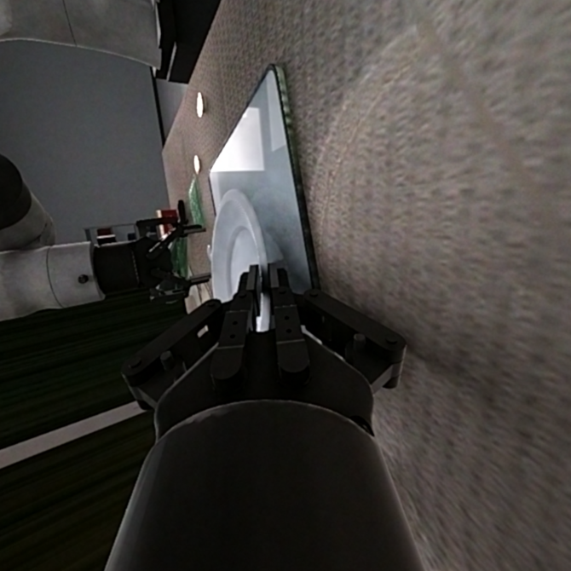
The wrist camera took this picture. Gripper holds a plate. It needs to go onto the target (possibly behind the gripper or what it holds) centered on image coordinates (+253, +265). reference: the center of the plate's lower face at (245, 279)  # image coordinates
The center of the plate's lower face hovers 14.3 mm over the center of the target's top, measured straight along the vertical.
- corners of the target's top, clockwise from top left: (274, 61), (343, 453), (242, 362), (208, 173)
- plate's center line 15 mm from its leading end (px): (231, 280)
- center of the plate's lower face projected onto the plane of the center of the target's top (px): (257, 276)
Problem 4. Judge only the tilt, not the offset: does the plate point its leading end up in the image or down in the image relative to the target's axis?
down
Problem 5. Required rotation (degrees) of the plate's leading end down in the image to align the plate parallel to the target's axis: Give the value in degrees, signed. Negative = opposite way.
-7
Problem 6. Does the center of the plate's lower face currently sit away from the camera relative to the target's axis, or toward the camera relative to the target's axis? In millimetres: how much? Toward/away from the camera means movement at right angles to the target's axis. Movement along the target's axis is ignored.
Unclear from this view: probably between 8.0 mm toward and 5.0 mm away. A closer look or another angle would help.
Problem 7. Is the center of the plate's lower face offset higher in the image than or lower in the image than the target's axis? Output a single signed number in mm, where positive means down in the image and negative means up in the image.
+13.0
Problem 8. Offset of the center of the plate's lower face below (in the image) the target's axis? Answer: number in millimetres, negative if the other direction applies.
+13.0
